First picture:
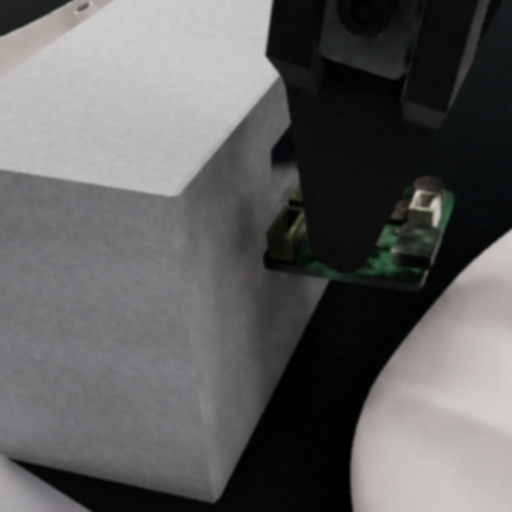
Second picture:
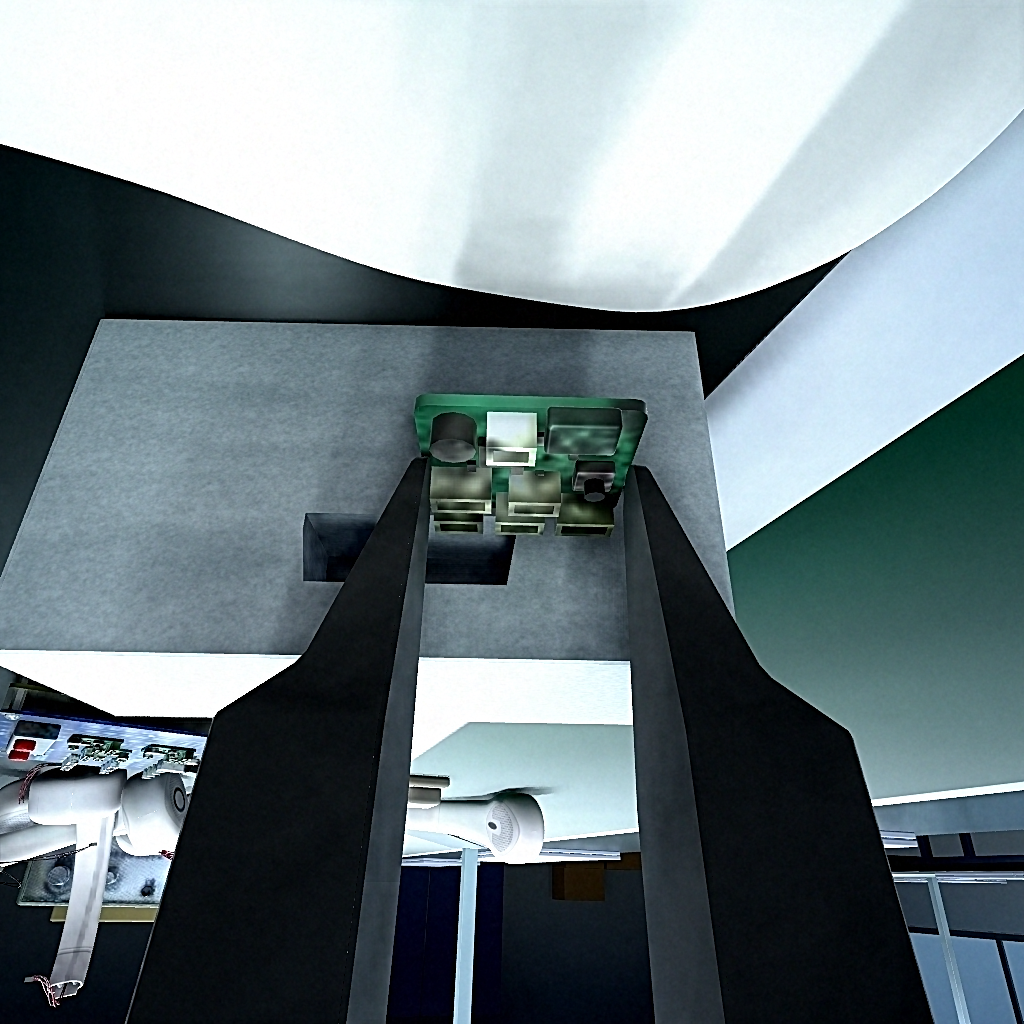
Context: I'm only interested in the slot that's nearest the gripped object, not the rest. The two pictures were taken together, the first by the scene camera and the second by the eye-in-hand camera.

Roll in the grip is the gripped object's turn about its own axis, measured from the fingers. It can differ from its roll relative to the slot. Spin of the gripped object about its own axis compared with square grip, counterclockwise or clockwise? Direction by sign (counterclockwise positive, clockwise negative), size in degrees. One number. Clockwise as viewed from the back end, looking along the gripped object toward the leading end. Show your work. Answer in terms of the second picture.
Across its leading end, its midline runs from (429, 516) to (615, 520)
Square in the fingers, that would run from (429, 515) to (615, 521)
So it's rolled about 1° counterclockwise
So: 1

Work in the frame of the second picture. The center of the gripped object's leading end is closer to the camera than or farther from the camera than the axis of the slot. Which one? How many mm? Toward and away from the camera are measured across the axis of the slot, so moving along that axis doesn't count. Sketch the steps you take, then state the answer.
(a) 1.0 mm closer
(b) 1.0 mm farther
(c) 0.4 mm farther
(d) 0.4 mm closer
The second picture: leading end at (522, 518), slot at (408, 548)
The first picture: leading end at (289, 206), slot at (301, 138)
Let g be the gap along the axis, d the offset away from the second picture's camera, and s the offset to the right in the second picture
s ≈ 15.2 mm
In the second picture it looks -0.3 mm out along the axis: 0.44 g + 0.88 d - 0.17 s = -0.3
In the first picture it looks -0.4 mm out along the axis: 0.95 g + 0.19 d - 0.24 s = -0.4
Solving: g = 3.2 mm, d = 1.0 mm
So: b

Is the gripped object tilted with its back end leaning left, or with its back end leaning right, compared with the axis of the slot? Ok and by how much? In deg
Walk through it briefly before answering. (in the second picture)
Leading end at (522, 518)
20 mm back along its center line: (531, 435)
If it were straight, that would be at (528, 430)
The difference has a component of 2.0 px right
At about 9.55 px/mm, that's 2.0 / 9.55 = 0.2 mm
Its back end leans asin(0.2 / 20) = 1° that way, so its leading end points left
So: right, 1 deg

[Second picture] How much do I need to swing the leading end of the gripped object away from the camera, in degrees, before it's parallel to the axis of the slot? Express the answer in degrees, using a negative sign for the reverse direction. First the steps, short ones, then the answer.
Leading end at (522, 518)
20 mm back along its center line: (531, 435)
If it were straight, that would be at (528, 430)
The difference has a component of 5.6 px closer to the camera
At about 8.01 px/mm, that's 5.6 / 8.01 = 0.7 mm
Its back end leans asin(0.7 / 20) = 2° that way, so its leading end points farther from the camera
So: -2

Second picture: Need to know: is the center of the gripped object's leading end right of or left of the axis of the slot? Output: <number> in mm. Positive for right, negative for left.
15.2

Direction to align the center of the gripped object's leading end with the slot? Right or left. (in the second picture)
left
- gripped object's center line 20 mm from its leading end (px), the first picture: (419, 224)
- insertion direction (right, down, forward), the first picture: [-0.97, -0.15, 0.17]
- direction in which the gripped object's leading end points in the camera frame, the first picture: [-0.97, -0.13, 0.20]
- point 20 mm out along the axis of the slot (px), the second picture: (386, 468)
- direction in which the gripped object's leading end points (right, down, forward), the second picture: [-0.03, 0.44, 0.90]
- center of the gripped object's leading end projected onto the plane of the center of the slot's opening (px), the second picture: (521, 529)
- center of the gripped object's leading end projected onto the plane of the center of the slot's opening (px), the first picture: (269, 202)

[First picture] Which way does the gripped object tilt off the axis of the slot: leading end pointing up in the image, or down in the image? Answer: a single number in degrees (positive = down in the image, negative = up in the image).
1

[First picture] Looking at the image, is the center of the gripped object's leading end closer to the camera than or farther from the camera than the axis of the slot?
closer

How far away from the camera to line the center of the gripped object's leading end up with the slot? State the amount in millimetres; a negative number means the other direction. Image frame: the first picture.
10.9
